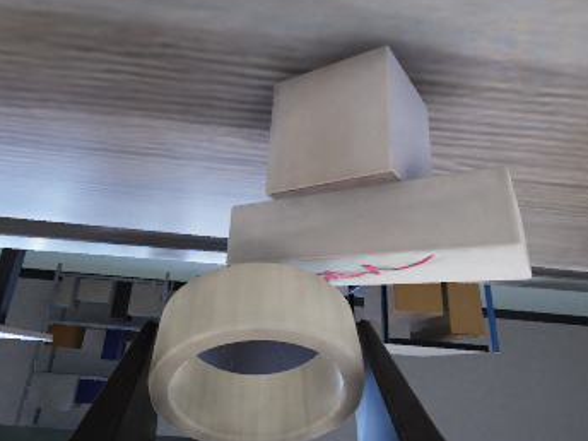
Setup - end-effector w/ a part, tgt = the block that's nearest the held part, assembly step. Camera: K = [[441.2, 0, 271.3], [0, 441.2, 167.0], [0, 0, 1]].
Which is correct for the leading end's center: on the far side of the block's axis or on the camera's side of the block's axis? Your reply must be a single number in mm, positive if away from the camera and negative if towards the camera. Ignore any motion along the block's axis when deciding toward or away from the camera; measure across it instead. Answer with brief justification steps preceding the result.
Leading end at x=257, y=331, block at x=371, y=272
Gap along the axis ≈ 13.4 mm
Pushed straight on, it lands at x=262, y=270
Its miss has a component of 2.9 px away from the camera
Scale that way ≈ 0.93 px/mm
Offset = 2.9 / 0.93 = 3.1 mm
Answer: 3.1
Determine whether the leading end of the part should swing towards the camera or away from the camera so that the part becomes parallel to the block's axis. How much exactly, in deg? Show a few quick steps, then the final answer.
If it were straight, the part would be seen about 86° from end-on
It's seen about 53° from end-on
Its rear end leans 86 - 53 = 33° towards the camera, so its leading end points away from the camera
Answer: 33 degrees towards
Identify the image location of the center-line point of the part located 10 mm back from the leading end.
x=257, y=373
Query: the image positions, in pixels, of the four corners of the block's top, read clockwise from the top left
x=222, y=266, x=522, y=245, x=534, y=280, x=284, y=288
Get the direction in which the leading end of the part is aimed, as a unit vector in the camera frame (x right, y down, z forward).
[-0.03, -0.54, 0.84]
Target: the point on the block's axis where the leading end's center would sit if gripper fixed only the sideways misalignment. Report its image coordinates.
x=373, y=337
